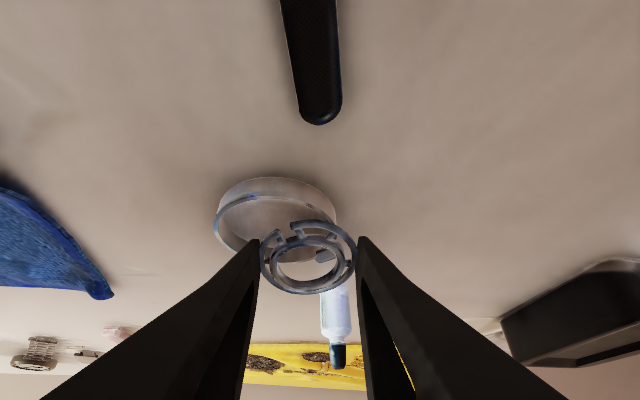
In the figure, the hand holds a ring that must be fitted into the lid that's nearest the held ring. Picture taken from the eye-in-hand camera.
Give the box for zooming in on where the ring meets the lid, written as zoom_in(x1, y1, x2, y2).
zoom_in(120, 50, 460, 390)
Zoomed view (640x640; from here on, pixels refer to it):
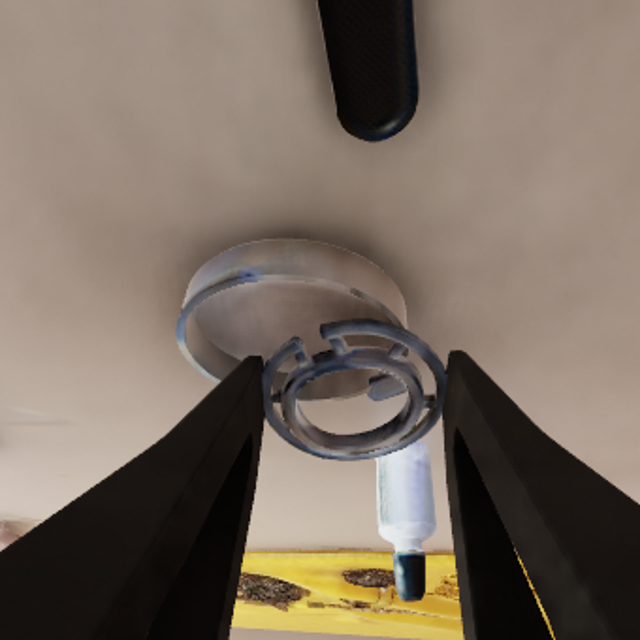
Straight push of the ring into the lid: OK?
No. Swing the ring's back end 15° further from the camera, pivoting on its leading end. Move the ring 12.2 mm to the left and 3.4 mm nearer to the camera. Then slide it straight in.
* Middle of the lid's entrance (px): (294,348)
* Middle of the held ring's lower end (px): (350,390)
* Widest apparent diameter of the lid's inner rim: 216 px
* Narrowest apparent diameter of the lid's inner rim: 118 px
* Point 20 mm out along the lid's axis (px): (284,440)
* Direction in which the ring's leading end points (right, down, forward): [-0.01, -0.58, 0.82]
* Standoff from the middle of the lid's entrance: 7.2 mm
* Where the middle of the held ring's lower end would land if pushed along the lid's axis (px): (351,361)
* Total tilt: 15°
